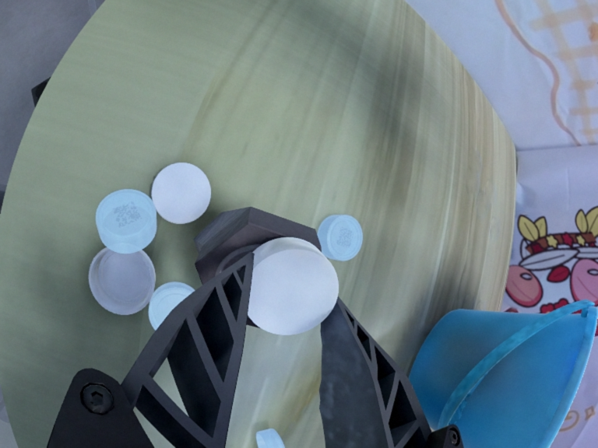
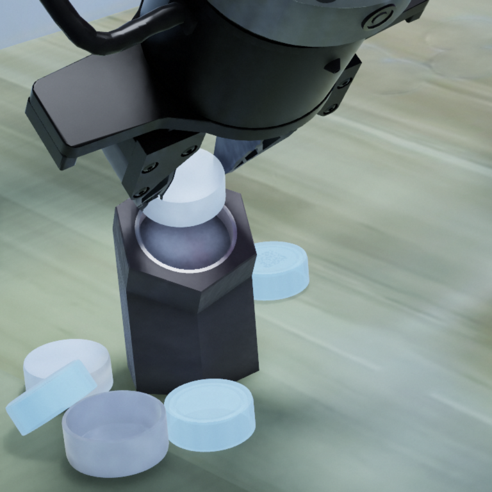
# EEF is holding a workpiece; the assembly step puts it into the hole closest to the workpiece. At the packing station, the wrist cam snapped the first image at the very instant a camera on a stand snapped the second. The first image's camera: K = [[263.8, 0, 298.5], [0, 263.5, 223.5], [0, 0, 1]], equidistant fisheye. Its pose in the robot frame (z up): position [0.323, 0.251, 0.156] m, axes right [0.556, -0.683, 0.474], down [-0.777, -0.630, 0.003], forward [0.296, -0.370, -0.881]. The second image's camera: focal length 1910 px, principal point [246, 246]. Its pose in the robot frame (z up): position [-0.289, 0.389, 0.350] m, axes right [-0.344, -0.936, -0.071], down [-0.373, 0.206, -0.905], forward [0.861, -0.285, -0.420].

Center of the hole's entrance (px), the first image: [262, 286]
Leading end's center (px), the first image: [285, 280]
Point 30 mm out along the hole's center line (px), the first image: [261, 347]
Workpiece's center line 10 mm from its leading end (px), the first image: [291, 293]
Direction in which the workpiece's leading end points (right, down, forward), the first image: [-0.23, -0.22, 0.95]
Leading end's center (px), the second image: [181, 197]
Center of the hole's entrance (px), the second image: [186, 229]
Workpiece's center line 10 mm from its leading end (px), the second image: [180, 177]
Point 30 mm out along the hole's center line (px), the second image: [194, 182]
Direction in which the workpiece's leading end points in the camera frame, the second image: [0.00, 0.72, 0.69]
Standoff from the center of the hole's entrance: 5.1 mm
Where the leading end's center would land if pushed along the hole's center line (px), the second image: [180, 205]
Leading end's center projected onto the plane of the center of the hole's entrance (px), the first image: [284, 272]
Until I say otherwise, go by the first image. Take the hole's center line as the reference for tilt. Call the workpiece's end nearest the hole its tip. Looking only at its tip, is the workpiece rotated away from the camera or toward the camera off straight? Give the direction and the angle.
Away from the camera, 12.2°
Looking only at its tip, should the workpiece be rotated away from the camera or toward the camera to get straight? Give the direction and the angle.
Toward the camera, 12.2°
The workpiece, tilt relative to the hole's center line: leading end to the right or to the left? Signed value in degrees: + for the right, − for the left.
-7.7
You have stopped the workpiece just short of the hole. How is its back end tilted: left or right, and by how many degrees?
Right, 7.7°
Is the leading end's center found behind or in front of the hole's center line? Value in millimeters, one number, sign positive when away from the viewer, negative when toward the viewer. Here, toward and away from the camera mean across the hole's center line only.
-6.8
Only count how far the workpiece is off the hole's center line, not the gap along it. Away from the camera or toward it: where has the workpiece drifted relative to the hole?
Toward it
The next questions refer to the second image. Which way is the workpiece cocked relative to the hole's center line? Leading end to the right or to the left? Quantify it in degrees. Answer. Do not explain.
Right, 9.0°
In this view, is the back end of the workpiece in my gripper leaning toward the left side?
Yes
